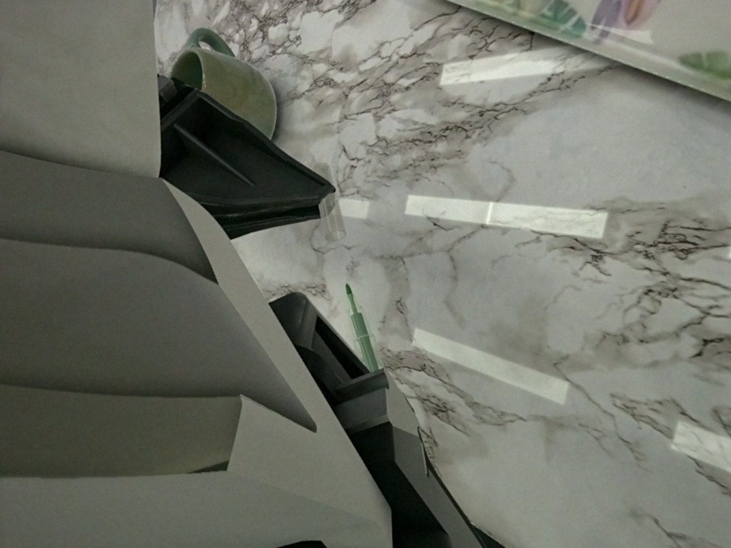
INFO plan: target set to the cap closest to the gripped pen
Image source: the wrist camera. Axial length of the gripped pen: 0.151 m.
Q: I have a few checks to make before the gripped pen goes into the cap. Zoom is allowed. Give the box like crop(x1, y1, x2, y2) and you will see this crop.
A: crop(250, 160, 410, 320)
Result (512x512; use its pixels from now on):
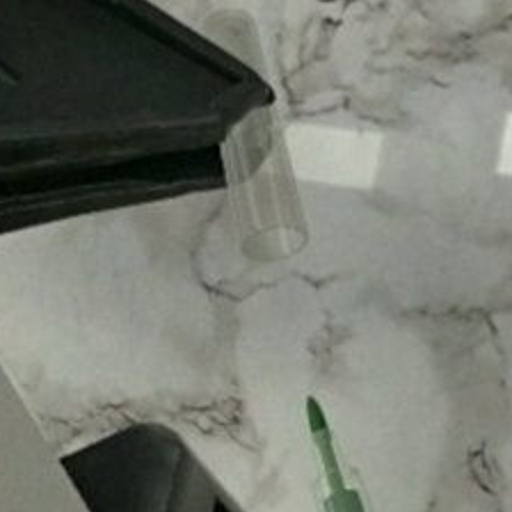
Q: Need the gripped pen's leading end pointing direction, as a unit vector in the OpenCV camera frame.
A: [-0.29, -0.87, 0.39]
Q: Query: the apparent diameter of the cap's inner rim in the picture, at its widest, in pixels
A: 58 px
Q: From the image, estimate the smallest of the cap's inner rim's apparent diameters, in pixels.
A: 29 px
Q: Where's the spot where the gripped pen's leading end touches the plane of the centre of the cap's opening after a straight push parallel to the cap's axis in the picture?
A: (280, 264)
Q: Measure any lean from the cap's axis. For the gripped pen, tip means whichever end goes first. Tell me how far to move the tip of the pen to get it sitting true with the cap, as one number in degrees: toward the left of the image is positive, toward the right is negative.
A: -4°
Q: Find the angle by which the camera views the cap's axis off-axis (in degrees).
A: 60°
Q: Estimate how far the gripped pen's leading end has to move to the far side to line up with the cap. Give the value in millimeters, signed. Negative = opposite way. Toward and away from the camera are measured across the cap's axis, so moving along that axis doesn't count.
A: -6.5
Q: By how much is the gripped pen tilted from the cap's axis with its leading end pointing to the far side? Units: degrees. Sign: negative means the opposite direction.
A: 0
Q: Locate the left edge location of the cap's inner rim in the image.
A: (246, 249)
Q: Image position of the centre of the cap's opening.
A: (275, 243)
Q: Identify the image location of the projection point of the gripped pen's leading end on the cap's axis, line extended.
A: (305, 378)
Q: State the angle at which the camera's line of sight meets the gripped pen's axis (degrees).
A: 68°
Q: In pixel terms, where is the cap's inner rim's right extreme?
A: (303, 237)
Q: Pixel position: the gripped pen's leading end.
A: (309, 395)
